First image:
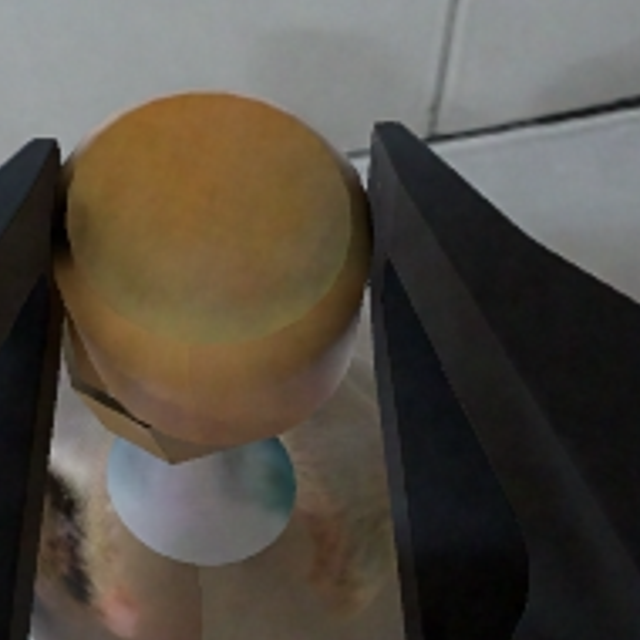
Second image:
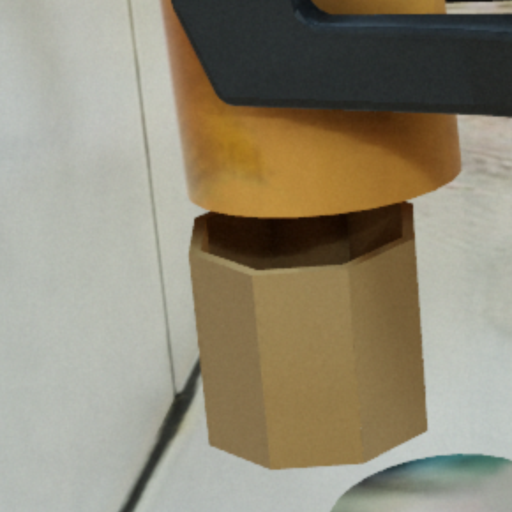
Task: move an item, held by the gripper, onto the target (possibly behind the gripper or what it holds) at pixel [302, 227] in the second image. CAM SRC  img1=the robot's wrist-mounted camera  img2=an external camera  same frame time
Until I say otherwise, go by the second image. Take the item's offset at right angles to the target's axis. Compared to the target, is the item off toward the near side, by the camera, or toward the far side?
Toward the far side, 6.9 mm.

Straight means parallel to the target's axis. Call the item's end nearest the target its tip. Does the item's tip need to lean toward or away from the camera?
It needs to lean away from the camera.

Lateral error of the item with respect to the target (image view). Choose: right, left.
Right

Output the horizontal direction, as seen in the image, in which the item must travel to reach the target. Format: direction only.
left

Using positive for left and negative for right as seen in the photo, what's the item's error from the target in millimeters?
-3.1 mm
